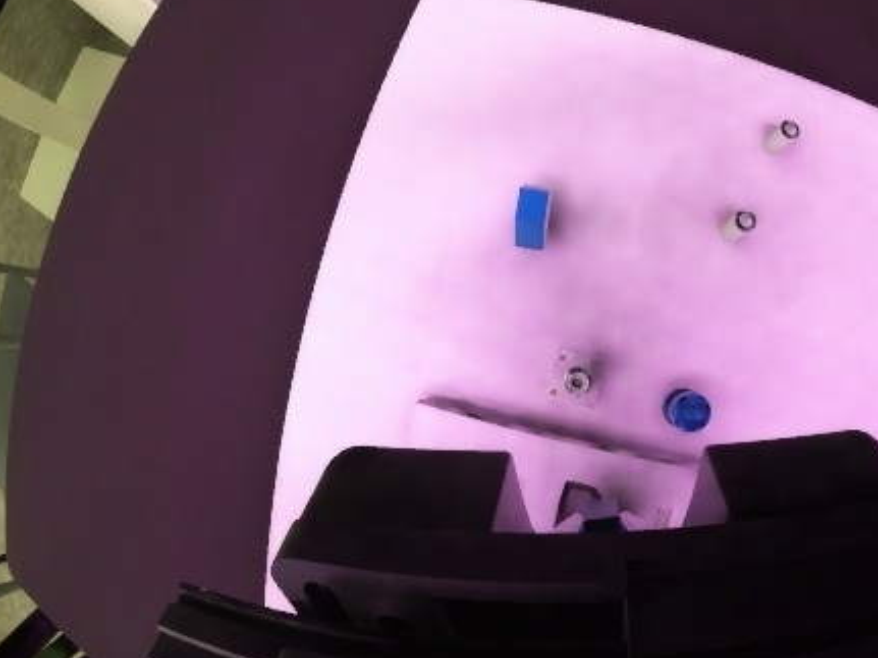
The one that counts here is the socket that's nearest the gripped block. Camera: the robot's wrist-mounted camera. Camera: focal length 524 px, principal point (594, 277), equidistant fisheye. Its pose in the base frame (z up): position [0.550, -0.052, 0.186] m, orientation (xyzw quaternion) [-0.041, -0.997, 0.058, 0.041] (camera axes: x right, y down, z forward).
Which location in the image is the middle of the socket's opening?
(578, 515)
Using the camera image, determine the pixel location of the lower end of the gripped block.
(601, 521)
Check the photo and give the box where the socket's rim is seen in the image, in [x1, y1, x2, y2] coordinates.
[559, 488, 596, 539]
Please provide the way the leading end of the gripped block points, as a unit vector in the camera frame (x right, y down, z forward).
[-0.01, 0.12, 0.99]
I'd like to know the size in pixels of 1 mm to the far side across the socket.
2.7
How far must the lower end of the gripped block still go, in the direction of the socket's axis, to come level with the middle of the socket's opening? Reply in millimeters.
1.5 mm
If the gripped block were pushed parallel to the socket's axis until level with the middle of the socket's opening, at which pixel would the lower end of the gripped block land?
(601, 520)
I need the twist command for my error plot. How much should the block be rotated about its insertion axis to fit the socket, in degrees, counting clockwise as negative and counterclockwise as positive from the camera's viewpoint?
-22.1°
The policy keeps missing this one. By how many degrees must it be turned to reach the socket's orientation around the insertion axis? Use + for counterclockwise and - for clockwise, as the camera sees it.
-22.1°
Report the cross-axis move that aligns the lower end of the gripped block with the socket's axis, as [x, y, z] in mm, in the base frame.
[7.5, -2.5, 0.0]
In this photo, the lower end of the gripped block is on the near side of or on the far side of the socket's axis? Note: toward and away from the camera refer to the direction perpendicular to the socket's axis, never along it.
far side
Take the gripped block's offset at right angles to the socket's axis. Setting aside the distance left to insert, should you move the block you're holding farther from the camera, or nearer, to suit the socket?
Nearer
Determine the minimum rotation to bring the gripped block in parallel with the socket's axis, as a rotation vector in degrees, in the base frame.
[-1, -4, 0]
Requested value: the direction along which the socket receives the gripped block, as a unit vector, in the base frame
[0.00, 0.00, -1.00]
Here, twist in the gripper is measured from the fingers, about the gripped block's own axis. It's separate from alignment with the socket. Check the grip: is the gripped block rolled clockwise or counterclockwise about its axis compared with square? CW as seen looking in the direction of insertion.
counterclockwise
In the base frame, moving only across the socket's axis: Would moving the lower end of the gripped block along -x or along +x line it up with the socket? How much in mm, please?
+x, 7.5 mm
